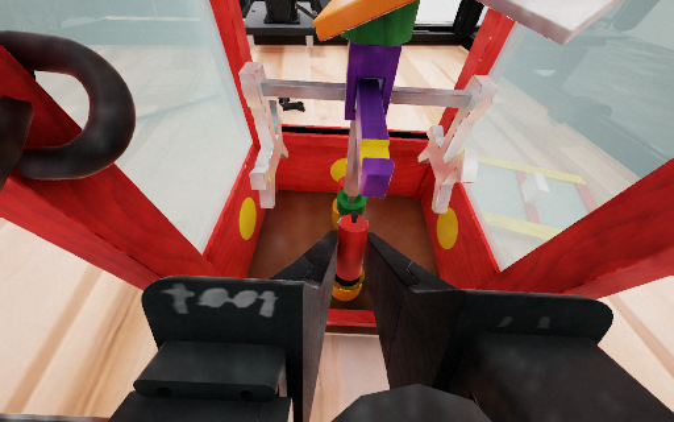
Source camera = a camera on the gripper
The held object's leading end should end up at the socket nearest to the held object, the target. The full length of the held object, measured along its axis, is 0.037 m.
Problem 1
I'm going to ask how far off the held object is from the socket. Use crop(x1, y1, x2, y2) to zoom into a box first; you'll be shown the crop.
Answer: crop(280, 180, 420, 320)
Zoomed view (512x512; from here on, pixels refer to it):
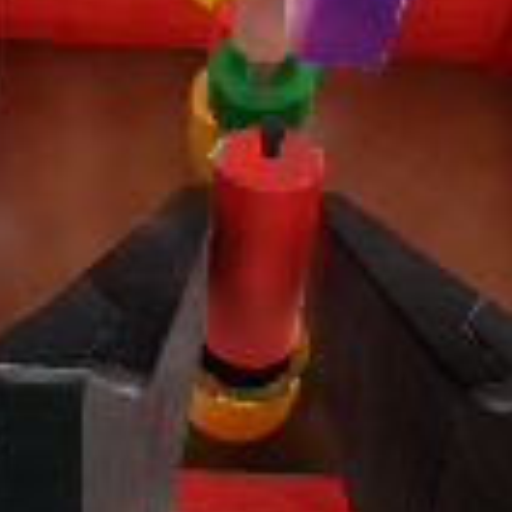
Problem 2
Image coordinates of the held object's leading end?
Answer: x=248, y=332
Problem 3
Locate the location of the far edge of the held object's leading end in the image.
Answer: x=254, y=298
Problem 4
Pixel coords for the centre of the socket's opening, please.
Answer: x=243, y=337
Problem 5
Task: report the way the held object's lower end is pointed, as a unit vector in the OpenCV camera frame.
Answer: [-0.06, 0.85, 0.53]
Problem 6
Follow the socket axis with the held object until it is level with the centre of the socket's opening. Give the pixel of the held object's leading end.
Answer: x=246, y=343
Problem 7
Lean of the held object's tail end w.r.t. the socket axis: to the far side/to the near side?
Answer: far side
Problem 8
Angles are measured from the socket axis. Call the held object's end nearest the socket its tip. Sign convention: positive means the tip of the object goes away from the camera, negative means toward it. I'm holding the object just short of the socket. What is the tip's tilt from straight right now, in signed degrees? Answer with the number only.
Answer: -20
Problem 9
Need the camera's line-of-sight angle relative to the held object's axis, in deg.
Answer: 43°
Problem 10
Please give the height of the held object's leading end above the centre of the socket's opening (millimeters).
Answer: 4.2 mm
